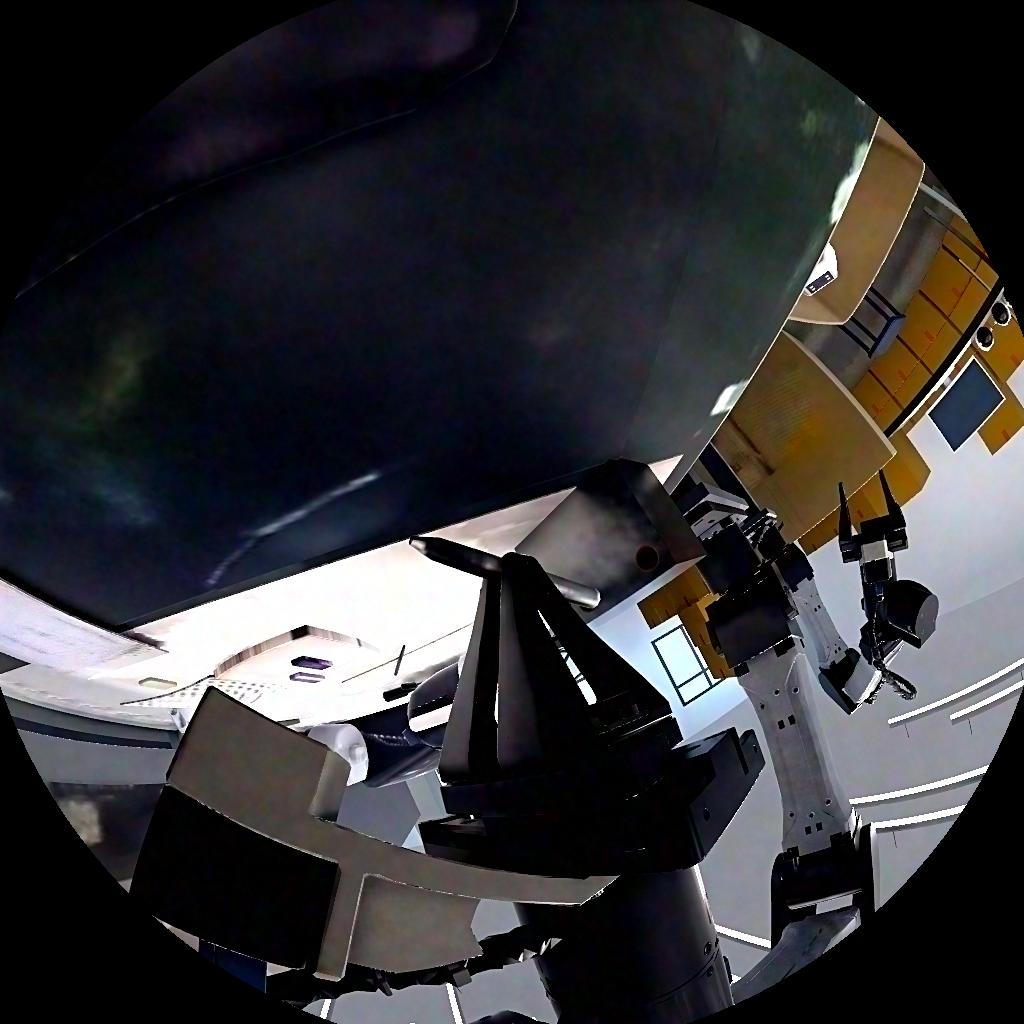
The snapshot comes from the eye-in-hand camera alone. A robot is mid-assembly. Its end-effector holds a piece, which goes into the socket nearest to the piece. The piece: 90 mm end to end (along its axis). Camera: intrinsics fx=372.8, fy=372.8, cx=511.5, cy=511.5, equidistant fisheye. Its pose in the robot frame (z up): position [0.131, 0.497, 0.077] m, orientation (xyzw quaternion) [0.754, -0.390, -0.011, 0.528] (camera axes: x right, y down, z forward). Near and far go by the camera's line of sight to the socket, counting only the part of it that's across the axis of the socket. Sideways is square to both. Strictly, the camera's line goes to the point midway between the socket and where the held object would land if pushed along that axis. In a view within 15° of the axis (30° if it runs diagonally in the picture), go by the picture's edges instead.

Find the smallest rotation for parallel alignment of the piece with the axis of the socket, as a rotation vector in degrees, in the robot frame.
[19, 4, 7]

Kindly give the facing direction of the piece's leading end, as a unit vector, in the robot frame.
[0.09, -0.94, 0.33]

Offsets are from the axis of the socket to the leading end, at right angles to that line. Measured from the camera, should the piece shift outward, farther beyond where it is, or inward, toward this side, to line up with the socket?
Outward

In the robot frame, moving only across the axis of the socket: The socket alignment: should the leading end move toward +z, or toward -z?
-z

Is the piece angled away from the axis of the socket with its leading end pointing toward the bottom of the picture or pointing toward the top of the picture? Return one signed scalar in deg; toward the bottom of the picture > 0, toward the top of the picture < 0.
20

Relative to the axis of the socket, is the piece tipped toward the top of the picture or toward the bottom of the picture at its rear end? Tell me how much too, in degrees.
Up, 20°

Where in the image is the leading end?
(592, 598)

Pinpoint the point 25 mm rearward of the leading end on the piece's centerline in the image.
(554, 587)

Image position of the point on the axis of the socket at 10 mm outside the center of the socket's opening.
(574, 604)

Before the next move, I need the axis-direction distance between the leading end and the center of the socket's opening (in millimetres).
5 mm

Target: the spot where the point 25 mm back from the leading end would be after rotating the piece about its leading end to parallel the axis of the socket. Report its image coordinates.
(556, 608)

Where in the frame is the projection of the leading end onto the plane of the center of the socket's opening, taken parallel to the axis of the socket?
(598, 596)

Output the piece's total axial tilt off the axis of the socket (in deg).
21°
